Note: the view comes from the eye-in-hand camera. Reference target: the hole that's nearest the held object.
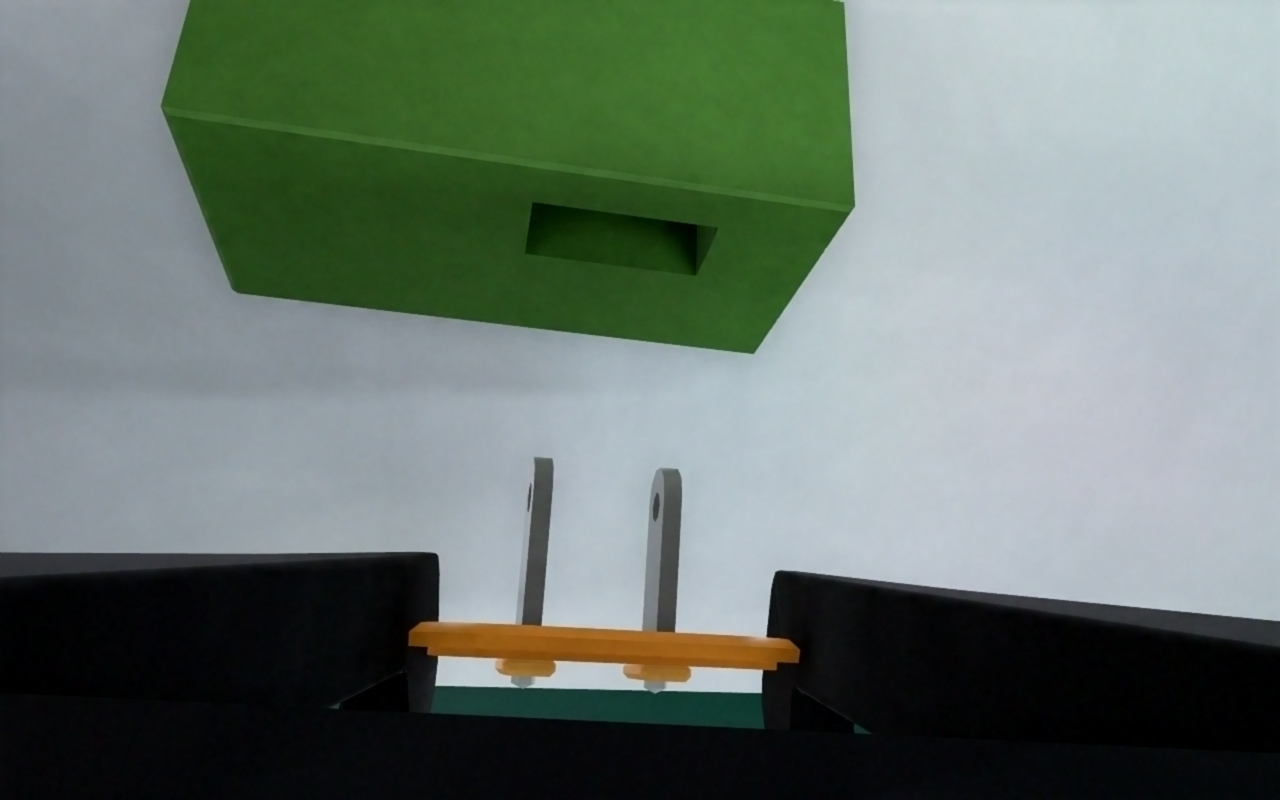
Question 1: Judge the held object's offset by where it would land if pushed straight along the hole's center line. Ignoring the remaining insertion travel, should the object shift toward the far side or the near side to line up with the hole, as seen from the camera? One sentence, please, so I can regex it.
It should shift toward the near side.
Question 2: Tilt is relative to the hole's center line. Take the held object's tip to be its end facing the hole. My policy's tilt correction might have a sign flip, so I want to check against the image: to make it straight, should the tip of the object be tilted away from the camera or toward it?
The tip should be tilted away from the camera.
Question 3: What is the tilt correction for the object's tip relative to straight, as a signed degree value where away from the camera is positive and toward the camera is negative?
+8°
